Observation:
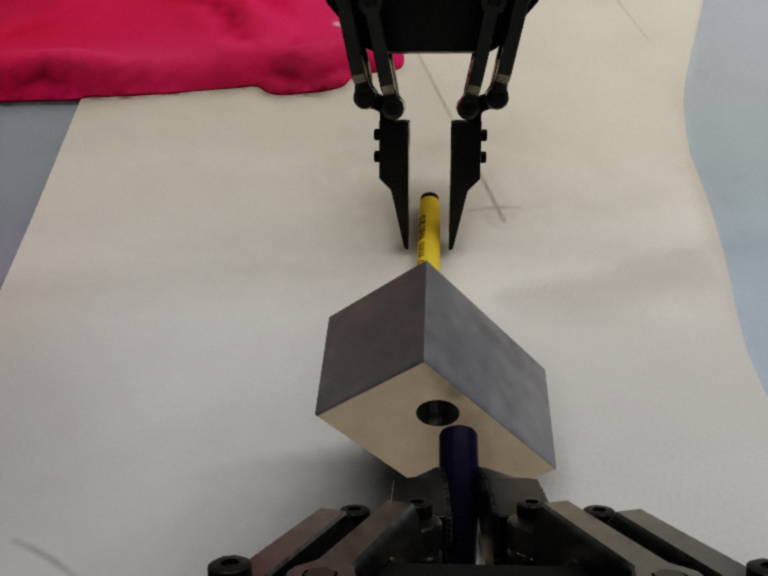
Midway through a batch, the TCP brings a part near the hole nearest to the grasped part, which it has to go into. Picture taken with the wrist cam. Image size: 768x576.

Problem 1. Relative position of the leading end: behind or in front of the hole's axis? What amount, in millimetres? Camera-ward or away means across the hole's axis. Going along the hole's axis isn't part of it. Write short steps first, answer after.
Leading end at [458, 433], hole at [437, 413]
Gap along the axis ≈ 9.7 mm
Pushed straight in, it lands at [458, 406]
Its miss has a component of 7.5 px toward the viewer
Scale that way ≈ 2.01 px/mm
Offset = 7.5 / 2.01 = 3.7 mm
Final answer: In front, 3.7 mm
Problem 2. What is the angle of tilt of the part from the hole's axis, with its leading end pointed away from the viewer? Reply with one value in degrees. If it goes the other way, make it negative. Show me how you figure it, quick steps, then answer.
If it were straight, the part would be seen about 55° from end-on
It's seen about 64° from end-on
Its back end leans 64 - 55 = 9° away from the viewer, so its leading end points toward the viewer
Final answer: -9
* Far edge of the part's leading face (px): [458, 441]
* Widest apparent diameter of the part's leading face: 38 px
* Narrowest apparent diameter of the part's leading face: 17 px
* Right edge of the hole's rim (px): [459, 413]
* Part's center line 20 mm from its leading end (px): [459, 499]
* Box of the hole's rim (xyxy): [416, 400, 459, 426]
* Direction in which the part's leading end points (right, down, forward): [0.04, -0.80, 0.60]
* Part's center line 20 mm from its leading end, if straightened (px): [459, 494]
